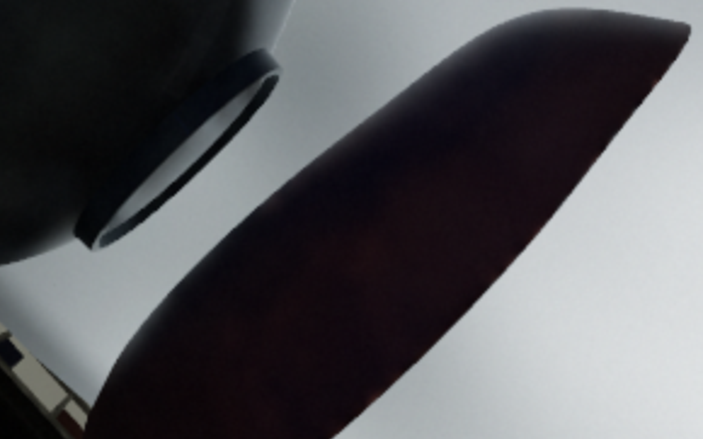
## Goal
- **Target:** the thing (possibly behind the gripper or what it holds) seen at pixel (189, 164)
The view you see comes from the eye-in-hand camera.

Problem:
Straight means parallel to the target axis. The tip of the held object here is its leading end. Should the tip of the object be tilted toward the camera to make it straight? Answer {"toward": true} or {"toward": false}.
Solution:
{"toward": true}
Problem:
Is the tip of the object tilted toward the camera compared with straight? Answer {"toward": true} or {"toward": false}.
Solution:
{"toward": false}
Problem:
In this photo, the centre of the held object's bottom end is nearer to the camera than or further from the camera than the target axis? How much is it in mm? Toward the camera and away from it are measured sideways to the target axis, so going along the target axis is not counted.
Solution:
Hard to tell from this view: somewhere between 3.0 mm nearer and 16.0 mm further. A closer look or another angle would help.
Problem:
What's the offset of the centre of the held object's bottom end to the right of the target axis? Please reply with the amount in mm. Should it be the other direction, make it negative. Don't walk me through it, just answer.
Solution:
3.3
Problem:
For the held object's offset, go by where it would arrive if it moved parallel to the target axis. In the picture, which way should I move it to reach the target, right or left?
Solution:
left
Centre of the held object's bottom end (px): (273, 230)
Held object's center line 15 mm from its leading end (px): (320, 280)
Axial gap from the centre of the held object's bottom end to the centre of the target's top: 23.4 mm
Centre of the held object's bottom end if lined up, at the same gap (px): (263, 242)
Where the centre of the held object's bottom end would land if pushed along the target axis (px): (202, 155)
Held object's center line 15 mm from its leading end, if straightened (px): (320, 279)
